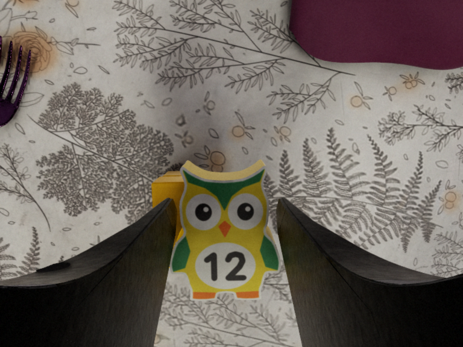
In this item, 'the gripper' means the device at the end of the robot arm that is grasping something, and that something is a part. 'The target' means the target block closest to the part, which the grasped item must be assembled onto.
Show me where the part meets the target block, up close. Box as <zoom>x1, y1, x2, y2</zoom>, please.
<zoom>30, 77, 300, 347</zoom>
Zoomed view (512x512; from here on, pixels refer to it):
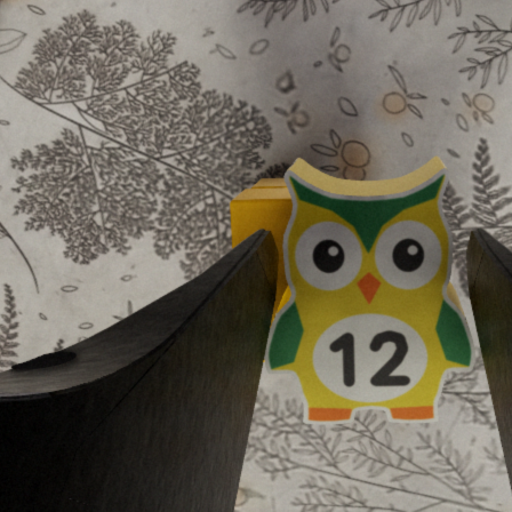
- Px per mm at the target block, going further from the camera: 3.3
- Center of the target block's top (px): [278, 282]
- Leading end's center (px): [369, 276]
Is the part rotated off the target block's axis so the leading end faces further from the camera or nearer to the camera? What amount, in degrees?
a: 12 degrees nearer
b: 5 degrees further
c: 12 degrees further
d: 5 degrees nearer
d
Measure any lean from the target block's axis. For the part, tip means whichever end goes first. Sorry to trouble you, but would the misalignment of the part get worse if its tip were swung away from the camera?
No
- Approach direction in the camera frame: [-0.07, -0.13, 0.99]
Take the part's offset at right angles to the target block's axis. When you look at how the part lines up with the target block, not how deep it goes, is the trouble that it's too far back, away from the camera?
No
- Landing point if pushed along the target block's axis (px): [368, 269]
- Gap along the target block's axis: 7.1 mm
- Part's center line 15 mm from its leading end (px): [369, 297]
